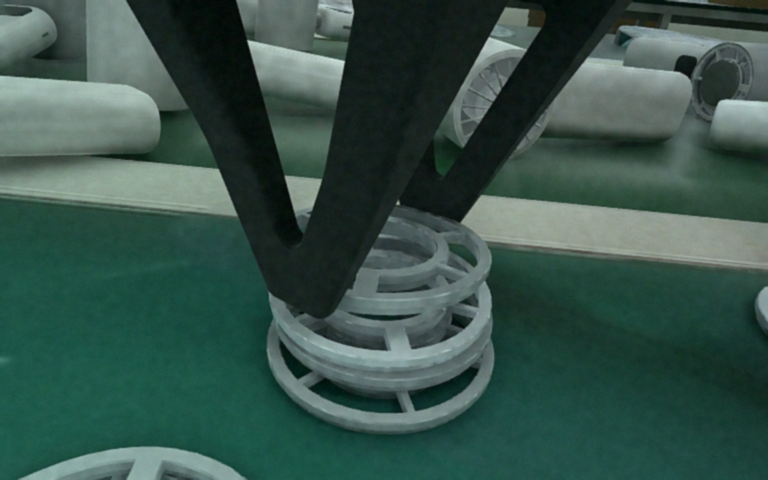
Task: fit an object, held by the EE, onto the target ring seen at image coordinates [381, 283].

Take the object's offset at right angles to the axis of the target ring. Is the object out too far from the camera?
Yes
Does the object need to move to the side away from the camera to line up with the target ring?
No
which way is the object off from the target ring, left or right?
left
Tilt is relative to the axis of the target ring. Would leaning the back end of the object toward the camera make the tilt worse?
No
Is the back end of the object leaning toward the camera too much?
No
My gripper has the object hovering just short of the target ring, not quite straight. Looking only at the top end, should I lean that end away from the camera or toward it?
Toward the camera.
